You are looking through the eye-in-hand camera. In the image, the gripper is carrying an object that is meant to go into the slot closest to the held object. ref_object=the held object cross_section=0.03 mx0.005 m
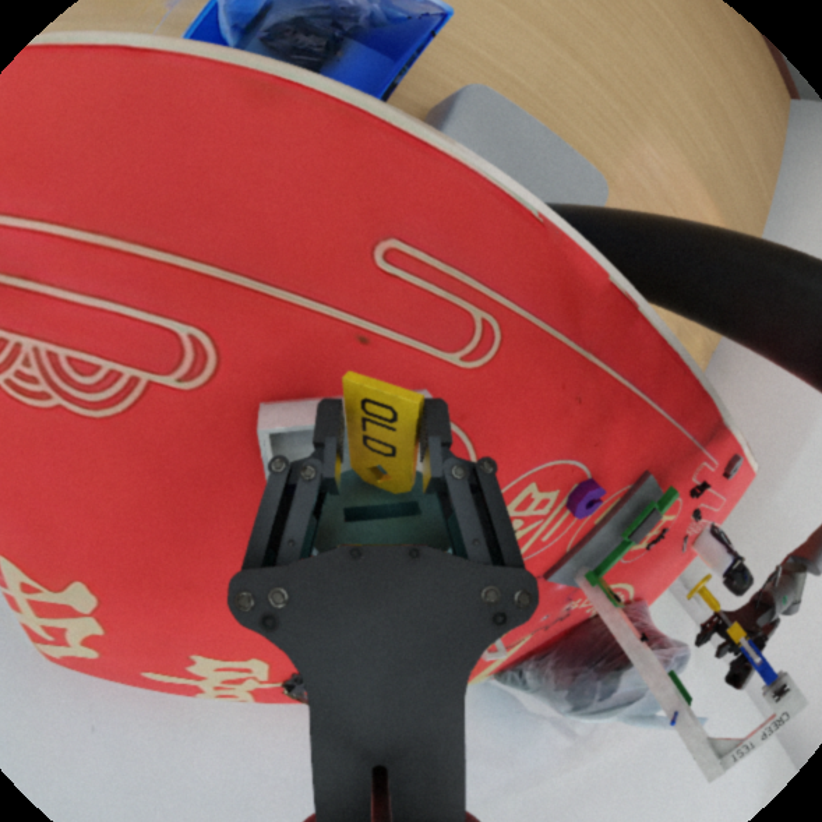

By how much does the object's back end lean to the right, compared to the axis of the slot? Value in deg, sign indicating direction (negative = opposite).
0
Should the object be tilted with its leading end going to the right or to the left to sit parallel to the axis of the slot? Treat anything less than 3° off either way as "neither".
neither
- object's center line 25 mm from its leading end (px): (381,449)
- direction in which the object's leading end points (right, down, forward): [-0.04, 0.70, 0.71]
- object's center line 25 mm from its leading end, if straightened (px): (382,439)
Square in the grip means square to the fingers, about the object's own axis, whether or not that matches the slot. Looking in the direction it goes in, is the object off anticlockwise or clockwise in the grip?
clockwise
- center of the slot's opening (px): (382,511)
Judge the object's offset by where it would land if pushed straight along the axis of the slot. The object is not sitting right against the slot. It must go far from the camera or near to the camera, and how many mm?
Near to the camera, by 13.9 mm.
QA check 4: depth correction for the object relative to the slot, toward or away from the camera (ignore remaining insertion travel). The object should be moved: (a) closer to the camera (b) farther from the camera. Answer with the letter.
a
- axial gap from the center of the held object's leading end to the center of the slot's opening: 4.3 mm
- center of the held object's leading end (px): (382,483)
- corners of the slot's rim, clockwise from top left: (343,507), (417,500), (421,514), (344,522)
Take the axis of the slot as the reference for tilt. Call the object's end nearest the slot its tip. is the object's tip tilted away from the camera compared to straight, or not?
yes
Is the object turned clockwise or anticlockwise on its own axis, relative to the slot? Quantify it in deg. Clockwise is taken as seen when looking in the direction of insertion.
35° clockwise
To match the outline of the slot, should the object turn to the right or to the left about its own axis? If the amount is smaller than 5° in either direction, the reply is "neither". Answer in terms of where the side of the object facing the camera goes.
right
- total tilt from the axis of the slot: 14°
